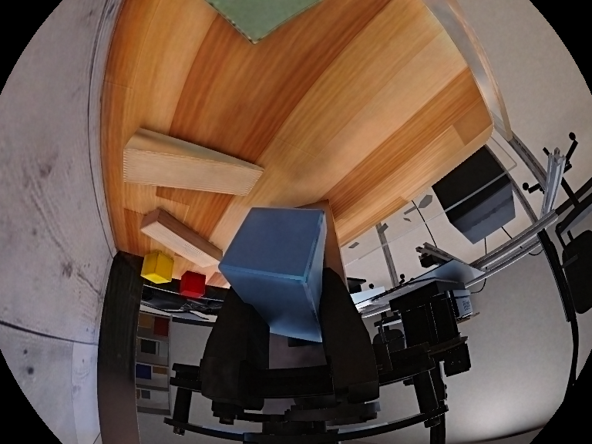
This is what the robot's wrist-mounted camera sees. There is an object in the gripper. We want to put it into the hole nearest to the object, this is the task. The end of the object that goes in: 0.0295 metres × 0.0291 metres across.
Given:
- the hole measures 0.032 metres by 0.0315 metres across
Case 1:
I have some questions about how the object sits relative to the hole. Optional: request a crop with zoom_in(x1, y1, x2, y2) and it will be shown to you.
zoom_in(220, 210, 410, 400)
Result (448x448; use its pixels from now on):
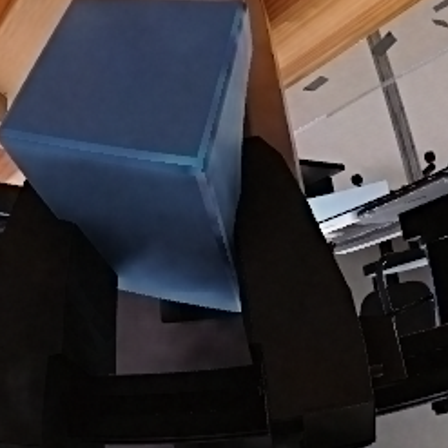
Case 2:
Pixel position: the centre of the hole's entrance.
(211, 260)
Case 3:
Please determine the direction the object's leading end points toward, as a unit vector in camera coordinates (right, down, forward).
[0.18, 0.71, 0.68]
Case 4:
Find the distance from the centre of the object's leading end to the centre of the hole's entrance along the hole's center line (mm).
24.1
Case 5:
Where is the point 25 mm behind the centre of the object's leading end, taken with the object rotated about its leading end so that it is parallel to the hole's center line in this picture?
(158, 223)
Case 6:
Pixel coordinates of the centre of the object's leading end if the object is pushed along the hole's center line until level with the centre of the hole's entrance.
(218, 255)
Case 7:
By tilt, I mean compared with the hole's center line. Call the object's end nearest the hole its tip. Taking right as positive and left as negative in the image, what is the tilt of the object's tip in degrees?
-5.8°
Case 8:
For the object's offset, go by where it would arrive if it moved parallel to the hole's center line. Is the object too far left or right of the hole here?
right
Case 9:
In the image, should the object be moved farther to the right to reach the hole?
No
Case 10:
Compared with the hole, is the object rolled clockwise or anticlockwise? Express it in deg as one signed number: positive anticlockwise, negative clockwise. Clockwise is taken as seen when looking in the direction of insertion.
-16.8
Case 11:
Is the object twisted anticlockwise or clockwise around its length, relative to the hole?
clockwise
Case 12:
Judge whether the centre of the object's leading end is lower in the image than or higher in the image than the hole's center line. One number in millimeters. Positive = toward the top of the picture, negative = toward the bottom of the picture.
1.3
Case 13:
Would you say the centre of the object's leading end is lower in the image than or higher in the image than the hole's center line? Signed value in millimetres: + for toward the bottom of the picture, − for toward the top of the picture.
-1.3
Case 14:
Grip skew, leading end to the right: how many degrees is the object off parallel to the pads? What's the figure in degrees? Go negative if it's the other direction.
0.3
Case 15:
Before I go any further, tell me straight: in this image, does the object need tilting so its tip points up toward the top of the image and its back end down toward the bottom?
Yes
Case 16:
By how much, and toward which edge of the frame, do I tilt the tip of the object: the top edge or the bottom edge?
13.6° toward the top edge
